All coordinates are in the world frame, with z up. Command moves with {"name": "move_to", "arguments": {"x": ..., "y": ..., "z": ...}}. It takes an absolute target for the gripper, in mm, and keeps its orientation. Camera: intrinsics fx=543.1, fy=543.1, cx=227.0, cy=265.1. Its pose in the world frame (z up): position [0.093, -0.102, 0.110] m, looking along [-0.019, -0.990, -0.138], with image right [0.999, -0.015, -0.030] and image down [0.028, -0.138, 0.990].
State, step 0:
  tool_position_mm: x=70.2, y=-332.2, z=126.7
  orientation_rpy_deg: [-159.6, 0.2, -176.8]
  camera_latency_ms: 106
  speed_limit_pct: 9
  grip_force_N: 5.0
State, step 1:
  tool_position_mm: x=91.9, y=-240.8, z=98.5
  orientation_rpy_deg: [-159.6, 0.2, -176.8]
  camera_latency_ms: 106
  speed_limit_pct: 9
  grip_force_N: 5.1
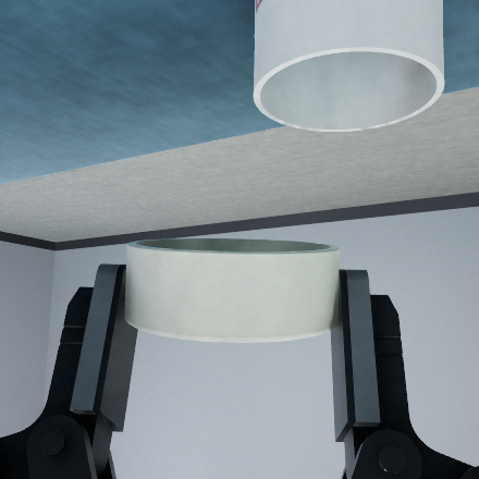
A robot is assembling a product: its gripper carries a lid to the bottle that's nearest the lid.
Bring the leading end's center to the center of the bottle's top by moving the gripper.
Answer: {"name": "move_to", "arguments": {"x": 120.2, "y": -240.7, "z": 58.3}}

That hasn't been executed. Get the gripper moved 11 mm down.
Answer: {"name": "move_to", "arguments": {"x": 91.9, "y": -240.8, "z": 87.5}}
